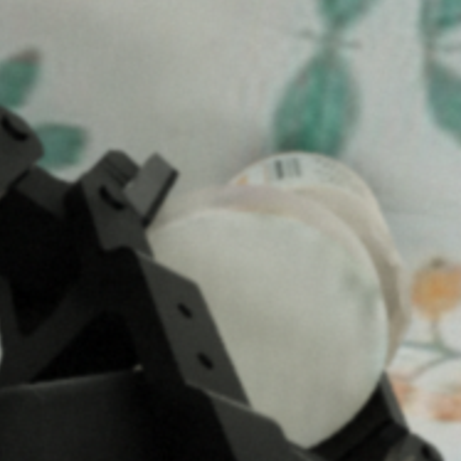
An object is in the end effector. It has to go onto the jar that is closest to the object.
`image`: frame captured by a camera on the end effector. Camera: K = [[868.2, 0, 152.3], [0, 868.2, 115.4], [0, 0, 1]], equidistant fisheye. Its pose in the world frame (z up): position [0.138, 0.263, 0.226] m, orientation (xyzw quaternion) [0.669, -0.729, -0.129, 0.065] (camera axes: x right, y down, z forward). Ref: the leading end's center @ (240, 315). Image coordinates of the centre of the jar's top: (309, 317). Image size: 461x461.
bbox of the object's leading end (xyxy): [100, 183, 381, 428]
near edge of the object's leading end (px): (222, 184)
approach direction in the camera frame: [0.08, -0.27, 0.96]
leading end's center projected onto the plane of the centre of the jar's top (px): (238, 256)
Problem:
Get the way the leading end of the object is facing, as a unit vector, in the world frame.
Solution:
[0.00, -0.01, -1.00]
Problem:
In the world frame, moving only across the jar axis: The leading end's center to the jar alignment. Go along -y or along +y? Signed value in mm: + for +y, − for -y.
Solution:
-15
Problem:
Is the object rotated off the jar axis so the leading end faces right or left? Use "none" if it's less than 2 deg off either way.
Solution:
none
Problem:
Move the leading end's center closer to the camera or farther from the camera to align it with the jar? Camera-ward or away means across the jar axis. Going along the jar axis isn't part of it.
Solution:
farther
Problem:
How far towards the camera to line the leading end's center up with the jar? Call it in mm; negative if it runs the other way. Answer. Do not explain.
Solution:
-18
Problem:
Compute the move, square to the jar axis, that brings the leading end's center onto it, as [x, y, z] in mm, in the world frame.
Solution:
[-16.9, -15.4, 0.0]
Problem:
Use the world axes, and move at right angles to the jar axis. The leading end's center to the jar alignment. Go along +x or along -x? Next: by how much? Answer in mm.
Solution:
17 mm -x
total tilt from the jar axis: 0.7 deg
